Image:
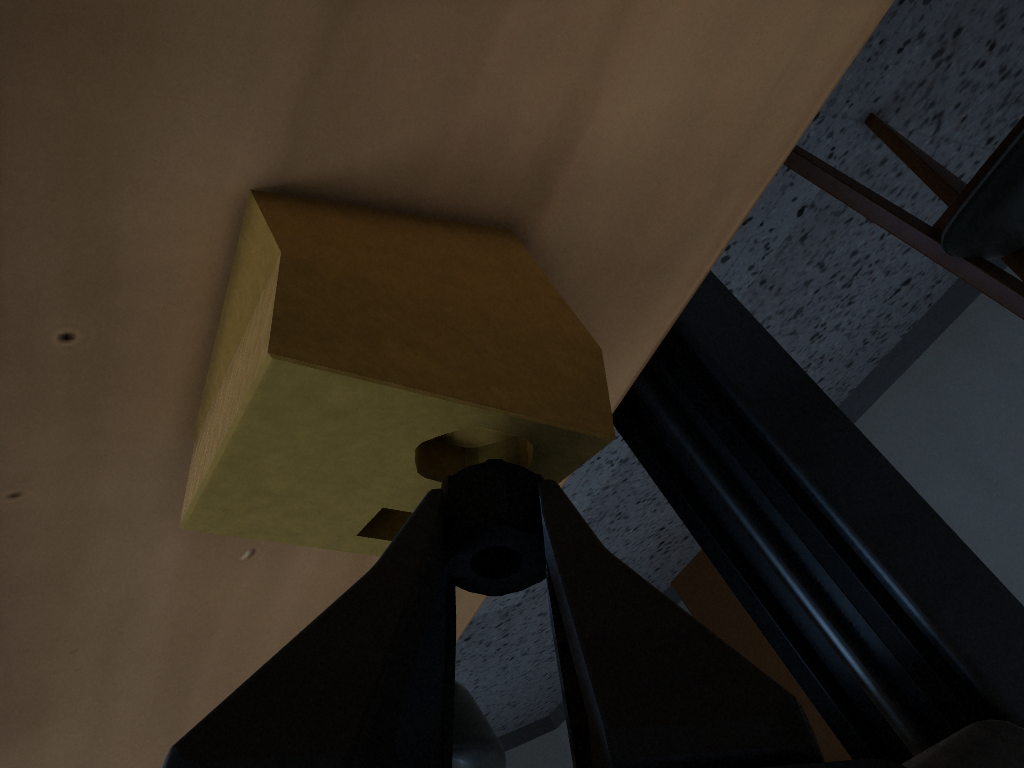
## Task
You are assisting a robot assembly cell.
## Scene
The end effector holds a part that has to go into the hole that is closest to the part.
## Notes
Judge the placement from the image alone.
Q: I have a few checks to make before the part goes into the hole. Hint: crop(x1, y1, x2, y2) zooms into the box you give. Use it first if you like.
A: crop(290, 280, 590, 580)
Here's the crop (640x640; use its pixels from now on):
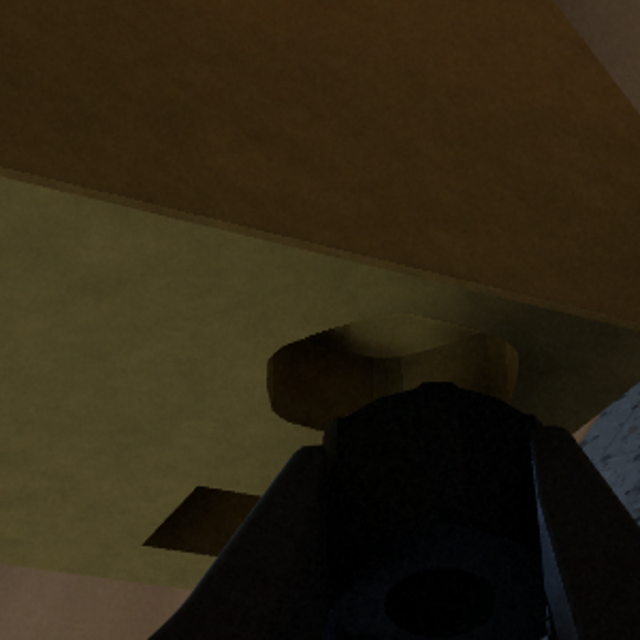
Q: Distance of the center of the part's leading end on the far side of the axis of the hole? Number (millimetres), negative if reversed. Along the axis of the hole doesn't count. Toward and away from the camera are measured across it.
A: -0.1
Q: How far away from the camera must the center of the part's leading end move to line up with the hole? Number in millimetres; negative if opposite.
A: 0.1
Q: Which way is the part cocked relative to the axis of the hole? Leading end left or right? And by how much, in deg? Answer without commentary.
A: Right, 1 degree
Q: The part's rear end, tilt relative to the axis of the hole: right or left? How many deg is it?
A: Left, 1 degree
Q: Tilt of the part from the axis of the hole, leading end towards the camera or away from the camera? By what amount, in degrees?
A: Away, 16 degrees
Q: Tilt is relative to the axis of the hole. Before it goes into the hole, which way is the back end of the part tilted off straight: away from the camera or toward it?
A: The back end is tilted 16° toward the camera.
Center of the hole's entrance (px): (392, 382)
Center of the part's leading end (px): (434, 458)
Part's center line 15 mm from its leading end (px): (440, 595)
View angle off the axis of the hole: 62 degrees
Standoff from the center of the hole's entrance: 8.0 mm
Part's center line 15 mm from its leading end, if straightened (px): (443, 619)
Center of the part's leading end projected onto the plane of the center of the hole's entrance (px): (429, 379)
